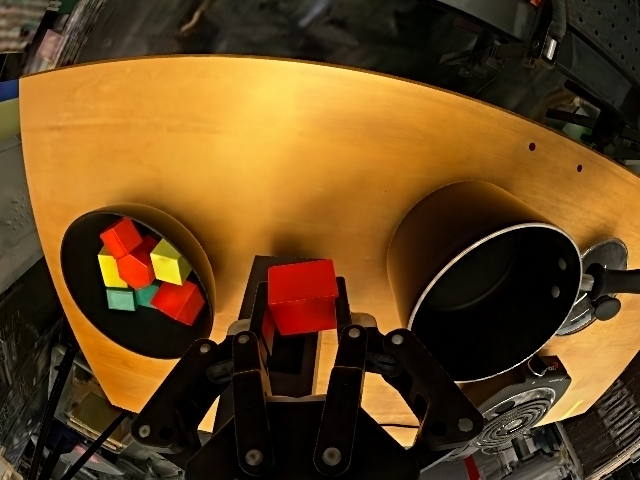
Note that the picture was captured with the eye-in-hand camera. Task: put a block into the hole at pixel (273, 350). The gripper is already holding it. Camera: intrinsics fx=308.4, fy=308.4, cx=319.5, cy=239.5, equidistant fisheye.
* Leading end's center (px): [309, 315]
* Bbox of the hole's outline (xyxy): [240, 327, 305, 374]
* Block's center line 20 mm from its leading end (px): [305, 296]
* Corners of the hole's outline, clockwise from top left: [249, 327], [305, 333], [300, 374], [240, 366]
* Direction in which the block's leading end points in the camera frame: [0.09, 0.71, 0.70]
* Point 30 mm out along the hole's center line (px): [264, 333]
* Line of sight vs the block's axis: 32°
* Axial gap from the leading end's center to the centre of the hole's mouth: 30.8 mm
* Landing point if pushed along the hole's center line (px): [312, 334]
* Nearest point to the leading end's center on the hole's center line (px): [264, 332]
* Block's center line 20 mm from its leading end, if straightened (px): [306, 298]
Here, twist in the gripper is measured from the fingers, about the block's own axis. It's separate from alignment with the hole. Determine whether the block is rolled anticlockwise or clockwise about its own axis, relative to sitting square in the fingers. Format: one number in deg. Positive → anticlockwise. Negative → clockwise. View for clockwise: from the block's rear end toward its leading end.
4
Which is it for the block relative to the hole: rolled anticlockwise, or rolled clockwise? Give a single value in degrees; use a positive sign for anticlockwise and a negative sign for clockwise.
12
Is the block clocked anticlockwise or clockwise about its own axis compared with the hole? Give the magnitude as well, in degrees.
12° anticlockwise
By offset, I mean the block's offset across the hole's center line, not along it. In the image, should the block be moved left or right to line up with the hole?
Left
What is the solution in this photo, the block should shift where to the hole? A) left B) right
A
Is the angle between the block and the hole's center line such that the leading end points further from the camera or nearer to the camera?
Nearer
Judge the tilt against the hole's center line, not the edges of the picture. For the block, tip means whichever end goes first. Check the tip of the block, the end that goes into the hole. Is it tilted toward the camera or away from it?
Toward the camera
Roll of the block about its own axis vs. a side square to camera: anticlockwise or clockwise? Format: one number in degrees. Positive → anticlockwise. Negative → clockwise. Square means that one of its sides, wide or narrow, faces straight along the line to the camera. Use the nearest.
-6
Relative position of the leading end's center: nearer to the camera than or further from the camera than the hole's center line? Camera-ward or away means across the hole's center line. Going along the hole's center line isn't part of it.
Further
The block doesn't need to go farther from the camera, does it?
No, it doesn't.
